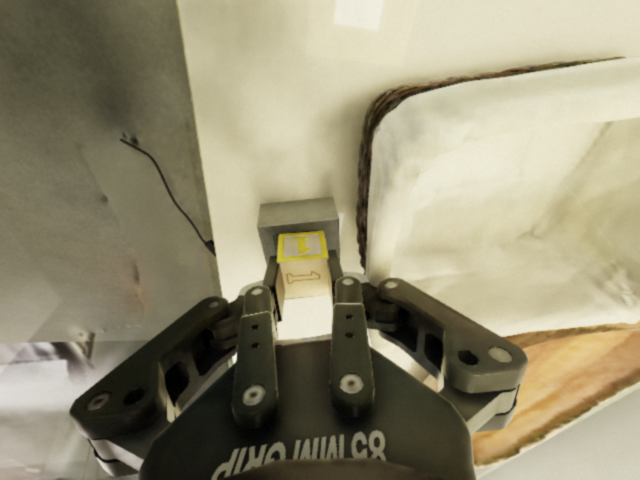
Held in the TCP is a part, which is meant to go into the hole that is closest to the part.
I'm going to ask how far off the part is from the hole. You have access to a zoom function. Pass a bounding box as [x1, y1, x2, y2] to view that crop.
[250, 190, 360, 300]
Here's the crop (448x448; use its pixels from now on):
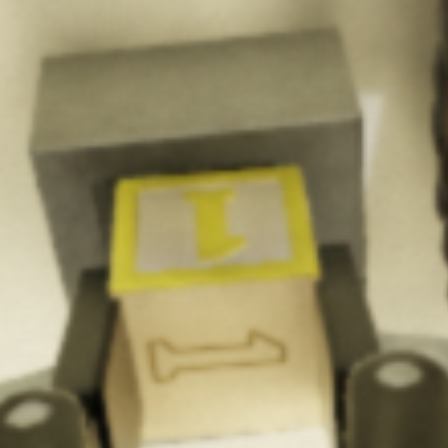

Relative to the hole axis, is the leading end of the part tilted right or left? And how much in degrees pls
1 degree right

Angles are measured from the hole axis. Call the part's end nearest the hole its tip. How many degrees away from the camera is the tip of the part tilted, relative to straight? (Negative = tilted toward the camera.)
4°

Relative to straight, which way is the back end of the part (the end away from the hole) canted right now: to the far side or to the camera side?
Camera side

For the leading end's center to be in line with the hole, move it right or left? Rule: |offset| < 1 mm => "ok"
Left

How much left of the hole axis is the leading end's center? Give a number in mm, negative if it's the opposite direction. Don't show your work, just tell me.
-3

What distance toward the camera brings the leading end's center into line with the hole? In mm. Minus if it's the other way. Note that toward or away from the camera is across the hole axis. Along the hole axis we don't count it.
-2

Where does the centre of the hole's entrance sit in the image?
(194, 244)

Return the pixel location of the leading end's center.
(215, 246)

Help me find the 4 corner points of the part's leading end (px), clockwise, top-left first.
(114, 177), (300, 163), (306, 308), (136, 322)

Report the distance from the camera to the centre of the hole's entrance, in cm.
19.2 cm

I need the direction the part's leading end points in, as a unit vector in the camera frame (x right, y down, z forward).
[-0.08, -0.55, 0.83]

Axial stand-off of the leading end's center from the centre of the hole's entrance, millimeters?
3 mm

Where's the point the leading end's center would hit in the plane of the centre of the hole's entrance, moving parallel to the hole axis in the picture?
(214, 235)

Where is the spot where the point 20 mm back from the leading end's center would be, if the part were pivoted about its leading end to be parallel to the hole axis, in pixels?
(221, 328)
